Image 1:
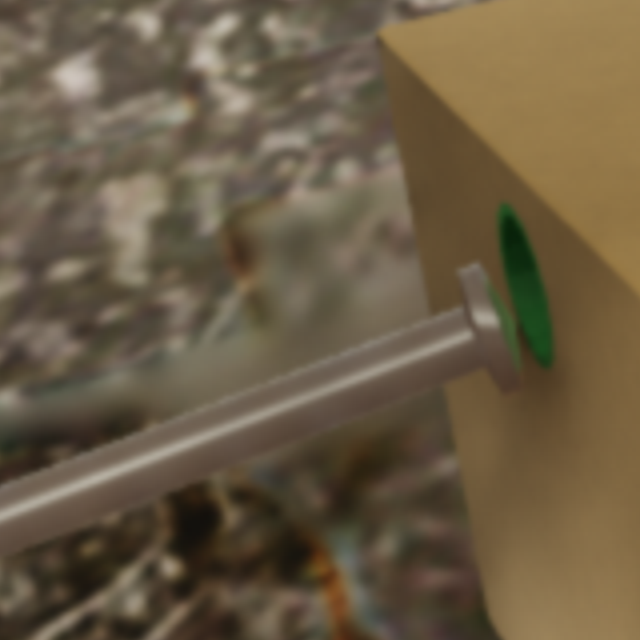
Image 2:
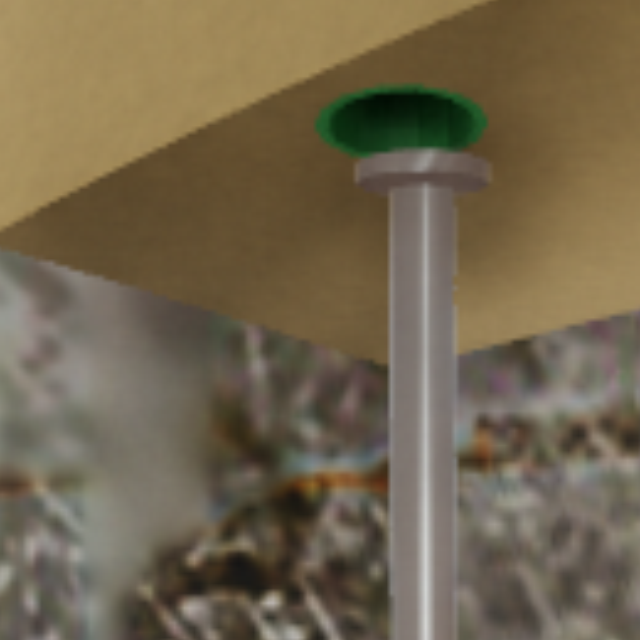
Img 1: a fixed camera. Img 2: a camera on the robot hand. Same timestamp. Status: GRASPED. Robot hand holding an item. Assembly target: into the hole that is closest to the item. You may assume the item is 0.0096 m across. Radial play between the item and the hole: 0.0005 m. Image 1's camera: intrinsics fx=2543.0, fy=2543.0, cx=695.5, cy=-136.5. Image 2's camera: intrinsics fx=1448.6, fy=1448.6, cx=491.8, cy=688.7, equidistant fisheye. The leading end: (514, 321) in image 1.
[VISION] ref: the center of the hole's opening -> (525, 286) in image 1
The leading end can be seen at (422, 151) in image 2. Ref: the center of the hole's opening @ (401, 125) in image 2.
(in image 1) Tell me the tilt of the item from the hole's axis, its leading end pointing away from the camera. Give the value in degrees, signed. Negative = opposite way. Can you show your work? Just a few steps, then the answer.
If it were straight, the item would be seen about 79° from end-on
It's seen about 90° from end-on
Its rear end leans 90 - 79 = 11° away from the camera, so its leading end points towards the camera
=> -11
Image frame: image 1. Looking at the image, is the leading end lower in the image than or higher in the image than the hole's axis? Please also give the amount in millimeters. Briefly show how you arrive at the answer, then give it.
Leading end at (514, 321), hole at (525, 286)
Gap along the axis ≈ 1.2 mm
Pushed straight in, it lands at (530, 317)
Its miss has a component of 31.4 px down in the image
Scale that way ≈ 14.22 px/mm
Offset = 31.4 / 14.22 = 2.2 mm
=> Lower, 2.2 mm
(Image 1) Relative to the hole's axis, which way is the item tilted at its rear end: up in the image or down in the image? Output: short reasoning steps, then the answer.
Leading end at (514, 321)
30 mm back along its center line: (109, 479)
If it were straight, that would be at (92, 443)
The difference has a component of 40.5 px down in the image
At about 14.79 px/mm, that's 40.5 / 14.79 = 2.7 mm
Its rear end leans asin(2.7 / 30) = 5° that way, so its leading end points up in the image
=> Down
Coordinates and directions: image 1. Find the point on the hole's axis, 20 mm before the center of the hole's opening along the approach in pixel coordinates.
(248, 364)
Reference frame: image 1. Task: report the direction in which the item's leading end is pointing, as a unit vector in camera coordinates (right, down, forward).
[0.93, -0.35, 0.12]
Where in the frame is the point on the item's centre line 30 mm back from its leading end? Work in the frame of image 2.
(423, 563)
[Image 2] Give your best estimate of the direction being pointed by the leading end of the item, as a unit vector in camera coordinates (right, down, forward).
[0.00, -0.99, -0.14]
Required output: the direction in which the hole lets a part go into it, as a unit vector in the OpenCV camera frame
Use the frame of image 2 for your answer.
[-0.03, -1.00, 0.08]
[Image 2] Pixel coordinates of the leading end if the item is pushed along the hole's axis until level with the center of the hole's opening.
(422, 136)
